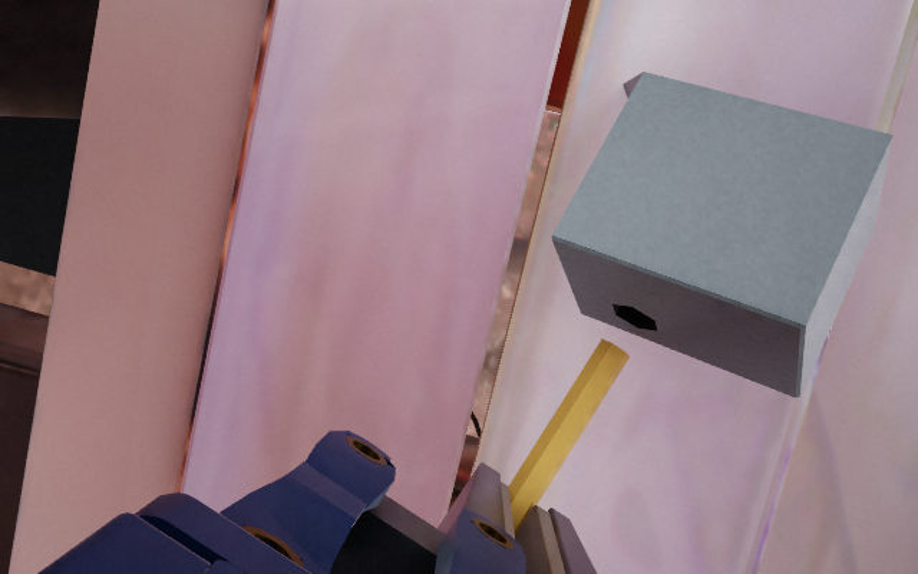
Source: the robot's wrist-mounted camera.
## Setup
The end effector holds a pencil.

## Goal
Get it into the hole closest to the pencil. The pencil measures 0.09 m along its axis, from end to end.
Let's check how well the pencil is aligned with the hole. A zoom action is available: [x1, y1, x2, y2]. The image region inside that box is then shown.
[460, 240, 730, 510]
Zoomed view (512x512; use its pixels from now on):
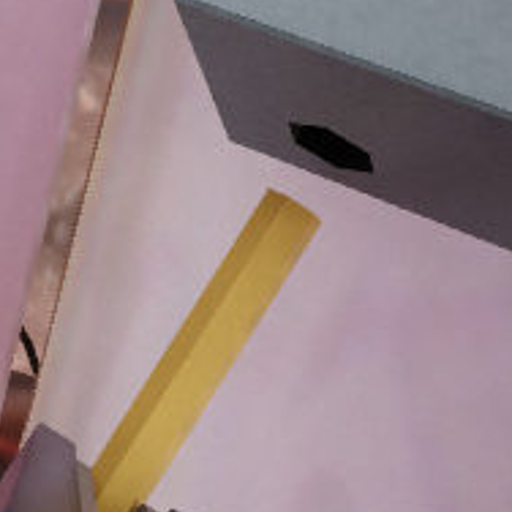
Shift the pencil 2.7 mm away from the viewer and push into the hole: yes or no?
No. That move goes the wrong way. Swing the pencil's back end 5° to the right and 11° toward the viewer, pivoting on its leading end. Shift the pencil 2.7 mm toward the viewer. Then guide it straight in.
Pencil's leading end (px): [295, 205]
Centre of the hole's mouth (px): [331, 148]
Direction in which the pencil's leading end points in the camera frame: [0.54, -0.84, 0.08]
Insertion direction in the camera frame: [0.49, -0.83, 0.28]
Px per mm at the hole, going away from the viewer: 3.4
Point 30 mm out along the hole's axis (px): [194, 412]
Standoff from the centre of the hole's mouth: 6.1 mm
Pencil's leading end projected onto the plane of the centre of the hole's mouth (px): [322, 153]
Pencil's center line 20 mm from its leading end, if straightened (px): [204, 379]
